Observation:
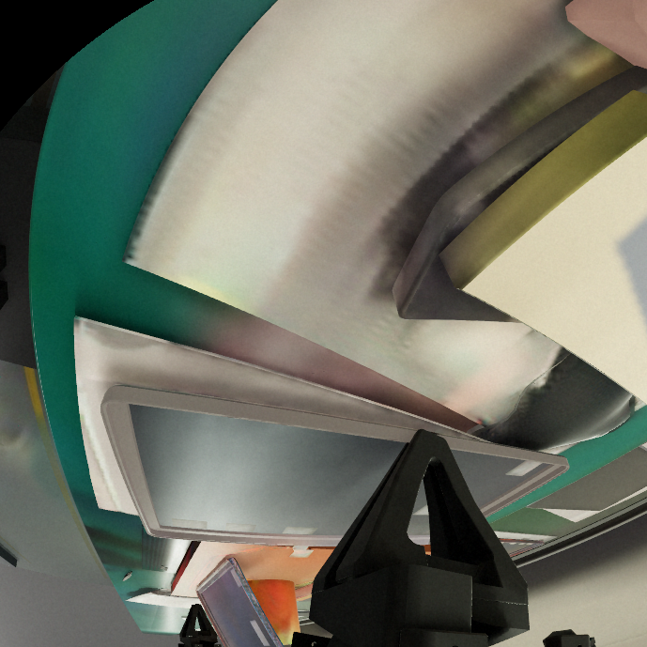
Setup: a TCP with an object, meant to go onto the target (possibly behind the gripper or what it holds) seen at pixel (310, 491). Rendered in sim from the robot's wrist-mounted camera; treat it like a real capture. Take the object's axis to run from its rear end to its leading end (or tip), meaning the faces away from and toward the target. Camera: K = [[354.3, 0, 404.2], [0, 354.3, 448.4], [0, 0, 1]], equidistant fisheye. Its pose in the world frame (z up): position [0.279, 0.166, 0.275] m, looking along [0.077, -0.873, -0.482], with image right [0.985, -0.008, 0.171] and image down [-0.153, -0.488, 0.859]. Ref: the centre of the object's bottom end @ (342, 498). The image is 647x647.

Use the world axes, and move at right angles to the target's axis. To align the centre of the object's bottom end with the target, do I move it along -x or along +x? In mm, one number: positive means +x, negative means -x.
-23.8
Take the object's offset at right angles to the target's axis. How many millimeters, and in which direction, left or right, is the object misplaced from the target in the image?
20.4 mm, right
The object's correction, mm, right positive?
-20.4 mm
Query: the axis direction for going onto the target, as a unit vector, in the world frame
[0.00, 0.00, -1.00]
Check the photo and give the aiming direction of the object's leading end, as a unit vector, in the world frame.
[0.00, 0.01, -1.00]
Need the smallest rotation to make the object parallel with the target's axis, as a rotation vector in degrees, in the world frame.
[-1, 0, 0]
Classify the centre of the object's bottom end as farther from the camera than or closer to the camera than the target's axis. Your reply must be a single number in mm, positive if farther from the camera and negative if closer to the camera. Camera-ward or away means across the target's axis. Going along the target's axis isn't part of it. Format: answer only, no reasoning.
-21.0
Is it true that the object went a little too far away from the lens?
No
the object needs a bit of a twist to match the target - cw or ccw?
cw
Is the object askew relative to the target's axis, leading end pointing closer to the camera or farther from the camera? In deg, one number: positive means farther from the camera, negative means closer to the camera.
-1
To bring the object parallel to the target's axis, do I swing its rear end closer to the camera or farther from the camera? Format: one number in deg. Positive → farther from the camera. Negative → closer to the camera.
-1
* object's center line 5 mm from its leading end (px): (343, 505)
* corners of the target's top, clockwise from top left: (68, 316), (549, 462), (397, 541), (98, 508)
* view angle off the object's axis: 68°
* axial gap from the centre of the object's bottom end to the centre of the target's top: 15.6 mm
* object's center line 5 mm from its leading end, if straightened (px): (343, 505)
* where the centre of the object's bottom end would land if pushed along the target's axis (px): (340, 475)
